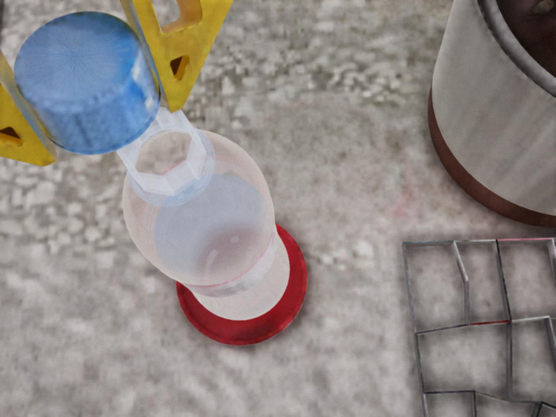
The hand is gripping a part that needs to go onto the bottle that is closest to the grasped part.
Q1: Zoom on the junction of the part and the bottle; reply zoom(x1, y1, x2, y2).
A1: zoom(0, 10, 280, 290)
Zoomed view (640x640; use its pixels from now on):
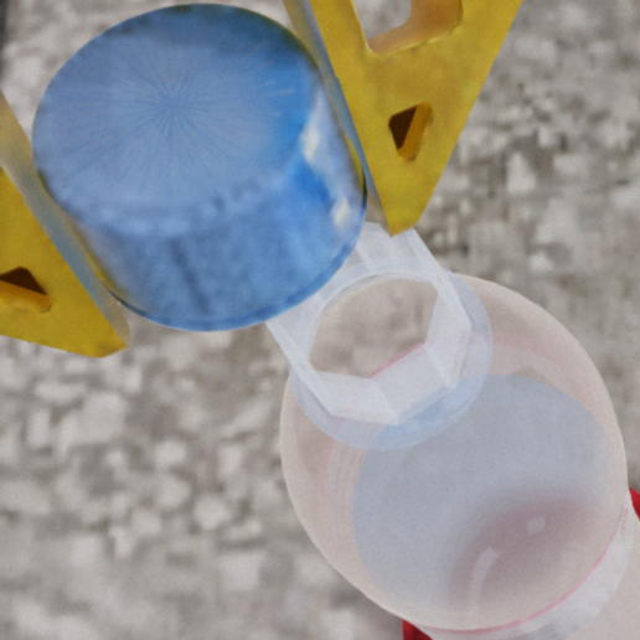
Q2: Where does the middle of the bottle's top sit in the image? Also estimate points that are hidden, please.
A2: (357, 300)
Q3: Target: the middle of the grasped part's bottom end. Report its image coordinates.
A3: (231, 217)
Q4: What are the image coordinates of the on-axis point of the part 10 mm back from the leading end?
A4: (202, 161)
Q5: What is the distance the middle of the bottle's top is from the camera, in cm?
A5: 19.8 cm
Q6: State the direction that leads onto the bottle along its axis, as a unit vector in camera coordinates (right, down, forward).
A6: [0.07, 0.31, 0.95]
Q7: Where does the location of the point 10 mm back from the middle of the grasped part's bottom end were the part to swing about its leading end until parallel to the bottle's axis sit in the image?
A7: (199, 174)
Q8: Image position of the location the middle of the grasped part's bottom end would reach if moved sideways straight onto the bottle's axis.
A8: (277, 176)
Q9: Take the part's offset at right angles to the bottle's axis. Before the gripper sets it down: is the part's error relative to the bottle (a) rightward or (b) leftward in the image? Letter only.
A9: b
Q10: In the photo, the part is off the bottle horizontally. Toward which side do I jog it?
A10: The right side
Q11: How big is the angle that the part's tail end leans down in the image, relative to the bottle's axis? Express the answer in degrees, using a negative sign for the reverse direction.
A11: -9.3
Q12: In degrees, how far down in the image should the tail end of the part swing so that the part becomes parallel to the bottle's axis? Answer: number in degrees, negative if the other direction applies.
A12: 9.3
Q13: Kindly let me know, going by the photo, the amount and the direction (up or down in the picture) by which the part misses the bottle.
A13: Down, 5.1 mm
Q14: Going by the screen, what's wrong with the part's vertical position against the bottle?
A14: It's low
